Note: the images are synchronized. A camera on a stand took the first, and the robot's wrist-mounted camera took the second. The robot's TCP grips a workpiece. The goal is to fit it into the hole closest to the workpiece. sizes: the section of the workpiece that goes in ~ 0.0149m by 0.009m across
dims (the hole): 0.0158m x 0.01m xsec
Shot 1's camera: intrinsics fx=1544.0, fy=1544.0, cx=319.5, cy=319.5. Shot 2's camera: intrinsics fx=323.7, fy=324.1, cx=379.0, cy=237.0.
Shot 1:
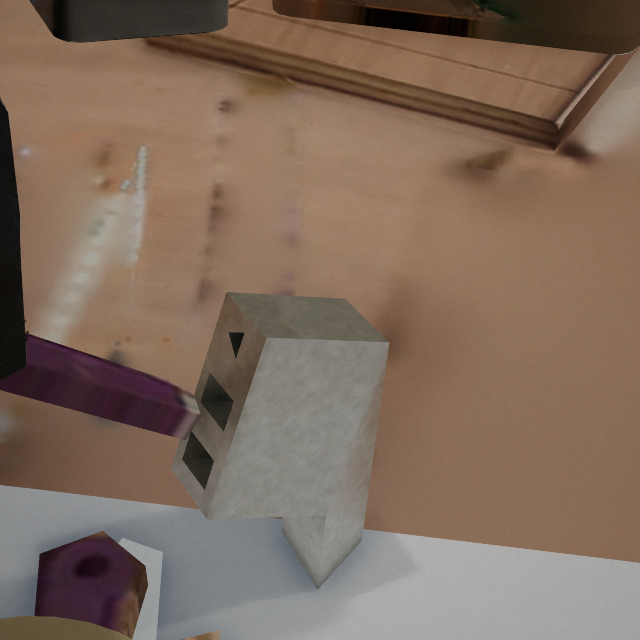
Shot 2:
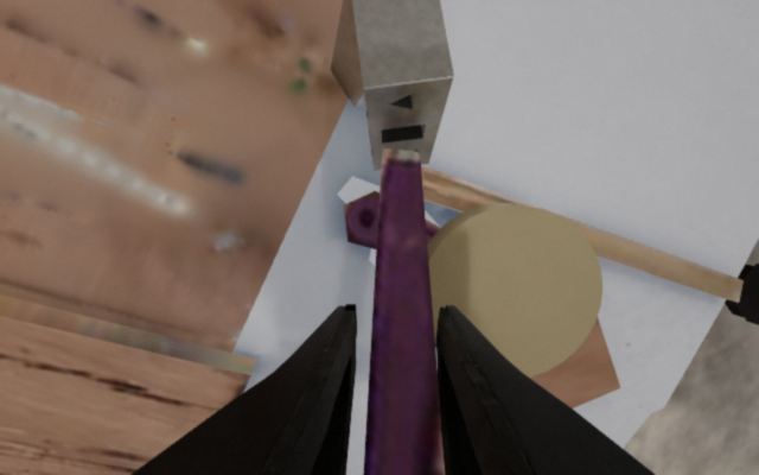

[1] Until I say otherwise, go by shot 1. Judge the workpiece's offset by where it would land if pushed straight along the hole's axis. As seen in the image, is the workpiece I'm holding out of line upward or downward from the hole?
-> downward
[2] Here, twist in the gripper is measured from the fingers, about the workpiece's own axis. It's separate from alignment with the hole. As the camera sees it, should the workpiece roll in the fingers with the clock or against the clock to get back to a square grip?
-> against the clock
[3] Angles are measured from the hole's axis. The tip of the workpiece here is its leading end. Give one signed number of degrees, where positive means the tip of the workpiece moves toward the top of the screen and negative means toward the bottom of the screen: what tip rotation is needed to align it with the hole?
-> 15
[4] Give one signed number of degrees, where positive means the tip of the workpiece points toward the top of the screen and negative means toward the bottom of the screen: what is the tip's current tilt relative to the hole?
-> -15
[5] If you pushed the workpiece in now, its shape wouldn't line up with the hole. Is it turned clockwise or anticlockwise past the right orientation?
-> It's turned clockwise past it.
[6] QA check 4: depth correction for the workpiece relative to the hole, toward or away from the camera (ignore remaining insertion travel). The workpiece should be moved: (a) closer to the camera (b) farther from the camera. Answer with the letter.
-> a
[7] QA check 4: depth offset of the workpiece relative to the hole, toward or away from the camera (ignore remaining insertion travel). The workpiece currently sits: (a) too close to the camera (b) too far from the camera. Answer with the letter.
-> b
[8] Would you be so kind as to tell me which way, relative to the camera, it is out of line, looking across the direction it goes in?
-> Away from the camera
